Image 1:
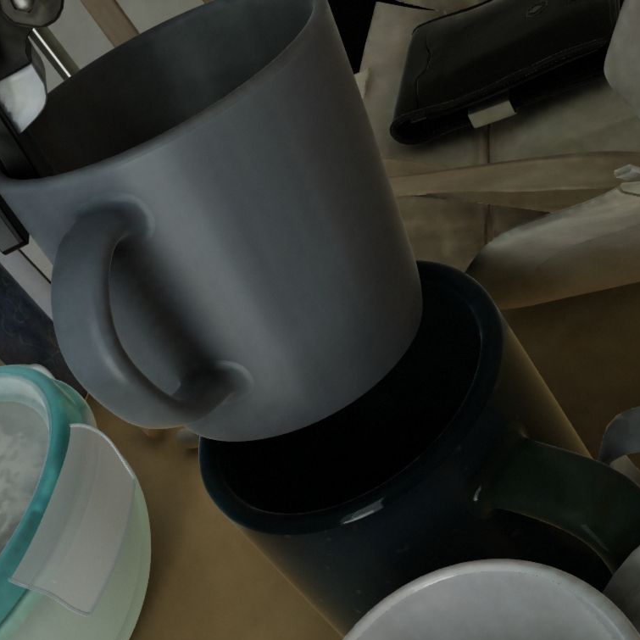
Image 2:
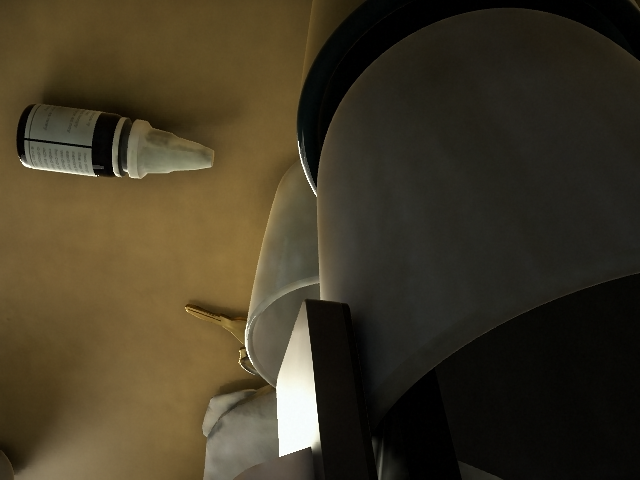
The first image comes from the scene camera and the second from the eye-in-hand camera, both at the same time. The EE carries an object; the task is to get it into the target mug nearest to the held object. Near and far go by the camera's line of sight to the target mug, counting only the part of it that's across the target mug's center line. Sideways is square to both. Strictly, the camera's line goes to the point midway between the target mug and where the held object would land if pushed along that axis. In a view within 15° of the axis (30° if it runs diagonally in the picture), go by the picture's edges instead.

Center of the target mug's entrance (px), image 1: (336, 382)
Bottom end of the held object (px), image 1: (292, 346)
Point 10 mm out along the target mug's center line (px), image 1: (318, 359)
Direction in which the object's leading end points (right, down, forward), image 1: [0.43, 0.76, 0.49]
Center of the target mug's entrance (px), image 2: (477, 142)
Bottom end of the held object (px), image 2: (475, 157)
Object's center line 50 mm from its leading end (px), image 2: (547, 304)
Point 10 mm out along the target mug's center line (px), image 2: (481, 165)
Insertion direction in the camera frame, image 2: [0.06, -0.67, 0.74]
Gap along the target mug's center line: 14.9 mm
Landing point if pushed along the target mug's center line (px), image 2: (469, 123)
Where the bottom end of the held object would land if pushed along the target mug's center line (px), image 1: (319, 380)

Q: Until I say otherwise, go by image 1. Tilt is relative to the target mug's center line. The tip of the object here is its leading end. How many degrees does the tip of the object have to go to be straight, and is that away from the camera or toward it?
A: 3°, away from the camera

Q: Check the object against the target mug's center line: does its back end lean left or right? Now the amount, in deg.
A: Right, 9°

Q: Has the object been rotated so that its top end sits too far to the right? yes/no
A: yes

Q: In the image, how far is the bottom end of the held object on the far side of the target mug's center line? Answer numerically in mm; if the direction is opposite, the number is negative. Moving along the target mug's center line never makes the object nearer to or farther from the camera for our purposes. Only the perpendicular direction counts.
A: 5.4

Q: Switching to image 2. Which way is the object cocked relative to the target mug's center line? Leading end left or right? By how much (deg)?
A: Left, 9°

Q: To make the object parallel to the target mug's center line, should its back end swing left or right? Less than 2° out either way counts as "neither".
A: Left
